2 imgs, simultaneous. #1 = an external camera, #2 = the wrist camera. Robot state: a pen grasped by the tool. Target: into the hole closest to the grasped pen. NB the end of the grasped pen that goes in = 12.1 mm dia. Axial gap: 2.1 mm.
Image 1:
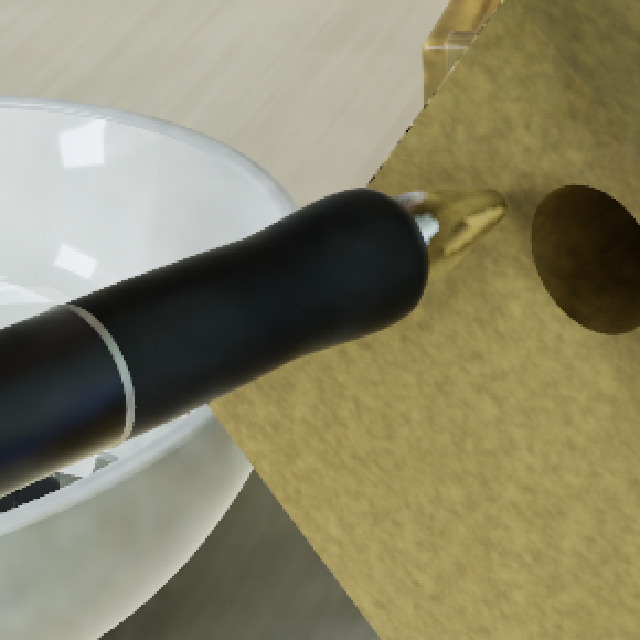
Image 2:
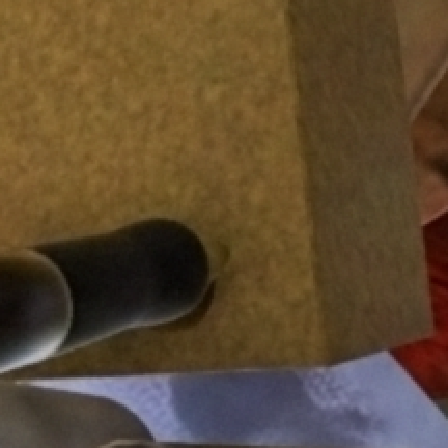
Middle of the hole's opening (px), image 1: [592, 260]
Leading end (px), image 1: [496, 203]
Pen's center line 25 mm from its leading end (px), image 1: [291, 290]
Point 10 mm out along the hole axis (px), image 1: [517, 304]
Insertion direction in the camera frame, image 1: [0.72, -0.43, 0.54]
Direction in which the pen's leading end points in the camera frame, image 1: [0.73, -0.36, 0.58]
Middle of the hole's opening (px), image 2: [167, 280]
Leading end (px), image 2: [220, 253]
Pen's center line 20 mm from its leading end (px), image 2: [146, 272]
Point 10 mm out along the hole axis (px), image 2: [126, 286]
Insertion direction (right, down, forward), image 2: [0.53, 0.04, 0.85]
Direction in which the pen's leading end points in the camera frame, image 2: [0.47, -0.01, 0.88]
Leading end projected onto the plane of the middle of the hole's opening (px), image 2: [228, 252]
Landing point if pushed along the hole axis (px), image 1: [511, 195]
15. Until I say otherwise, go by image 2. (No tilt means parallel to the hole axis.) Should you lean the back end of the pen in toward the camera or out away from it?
away
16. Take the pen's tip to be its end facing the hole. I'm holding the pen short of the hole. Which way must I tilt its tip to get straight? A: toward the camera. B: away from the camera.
A
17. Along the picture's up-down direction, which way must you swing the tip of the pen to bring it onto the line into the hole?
Downward
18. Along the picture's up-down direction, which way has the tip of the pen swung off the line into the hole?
Upward
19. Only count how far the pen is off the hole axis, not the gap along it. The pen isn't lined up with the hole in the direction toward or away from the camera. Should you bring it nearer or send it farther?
Farther
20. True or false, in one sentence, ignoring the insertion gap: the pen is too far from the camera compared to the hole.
False, it is not too far from the camera.
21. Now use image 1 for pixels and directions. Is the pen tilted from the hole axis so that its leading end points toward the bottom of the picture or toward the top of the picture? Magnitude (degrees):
4° down
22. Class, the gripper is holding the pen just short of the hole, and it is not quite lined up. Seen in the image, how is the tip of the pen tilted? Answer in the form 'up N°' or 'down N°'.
down 4°
